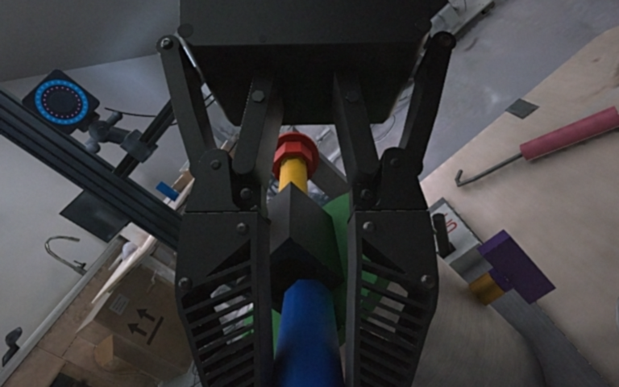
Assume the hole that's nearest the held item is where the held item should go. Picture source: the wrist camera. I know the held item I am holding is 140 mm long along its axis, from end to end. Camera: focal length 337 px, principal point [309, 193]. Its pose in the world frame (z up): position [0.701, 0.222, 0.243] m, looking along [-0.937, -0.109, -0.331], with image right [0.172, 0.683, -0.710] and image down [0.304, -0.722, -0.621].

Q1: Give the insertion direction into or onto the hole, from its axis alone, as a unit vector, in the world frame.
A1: [-0.98, 0.19, -0.01]
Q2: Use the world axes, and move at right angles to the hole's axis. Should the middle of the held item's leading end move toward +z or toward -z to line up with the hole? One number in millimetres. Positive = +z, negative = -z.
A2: +9.0
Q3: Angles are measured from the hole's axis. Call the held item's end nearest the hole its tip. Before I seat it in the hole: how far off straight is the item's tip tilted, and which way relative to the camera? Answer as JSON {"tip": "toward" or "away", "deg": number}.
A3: {"tip": "away", "deg": 16}
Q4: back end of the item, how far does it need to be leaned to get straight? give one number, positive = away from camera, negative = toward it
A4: +16°
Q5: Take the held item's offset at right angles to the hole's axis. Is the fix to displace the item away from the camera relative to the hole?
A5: No
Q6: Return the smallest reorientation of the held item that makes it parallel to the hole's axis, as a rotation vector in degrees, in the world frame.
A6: [2, 12, -10]
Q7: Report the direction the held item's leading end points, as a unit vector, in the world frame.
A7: [-0.97, 0.01, -0.22]
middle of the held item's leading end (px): [308, 300]
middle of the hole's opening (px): [291, 283]
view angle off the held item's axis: 27°
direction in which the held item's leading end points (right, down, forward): [0.00, -0.16, 0.99]
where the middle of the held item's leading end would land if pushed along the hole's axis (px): [307, 289]
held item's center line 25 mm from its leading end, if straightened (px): [309, 343]
